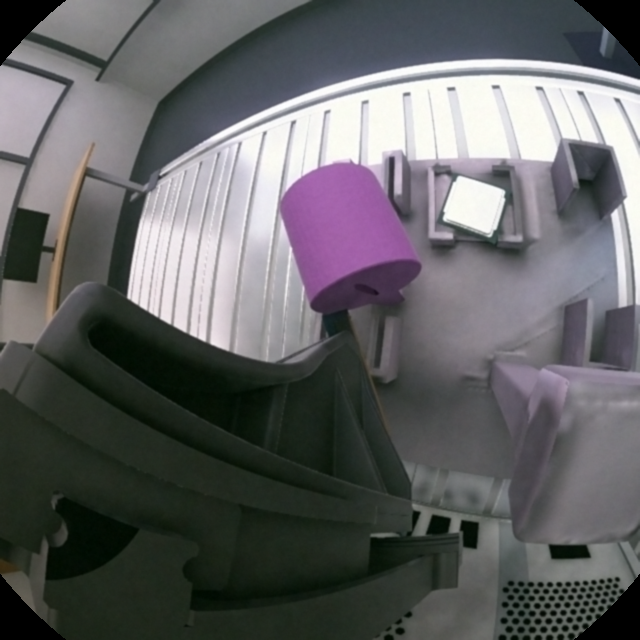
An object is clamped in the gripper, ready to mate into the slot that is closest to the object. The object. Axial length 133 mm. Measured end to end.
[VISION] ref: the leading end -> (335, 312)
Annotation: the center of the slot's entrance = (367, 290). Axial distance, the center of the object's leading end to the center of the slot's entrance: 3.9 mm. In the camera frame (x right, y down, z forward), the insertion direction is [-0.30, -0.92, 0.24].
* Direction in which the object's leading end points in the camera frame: [-0.34, -0.94, 0.02]
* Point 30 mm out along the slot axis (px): (390, 351)
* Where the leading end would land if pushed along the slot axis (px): (332, 304)

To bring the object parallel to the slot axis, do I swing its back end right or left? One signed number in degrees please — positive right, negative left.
0.0

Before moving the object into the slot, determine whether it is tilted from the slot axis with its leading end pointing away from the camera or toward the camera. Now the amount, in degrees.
Toward, 12.9°

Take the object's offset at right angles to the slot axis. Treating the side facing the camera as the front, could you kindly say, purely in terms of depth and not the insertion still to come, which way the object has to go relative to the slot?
Toward the front

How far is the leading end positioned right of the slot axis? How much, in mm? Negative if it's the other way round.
-17.6

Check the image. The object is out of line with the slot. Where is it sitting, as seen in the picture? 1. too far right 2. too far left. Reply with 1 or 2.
2
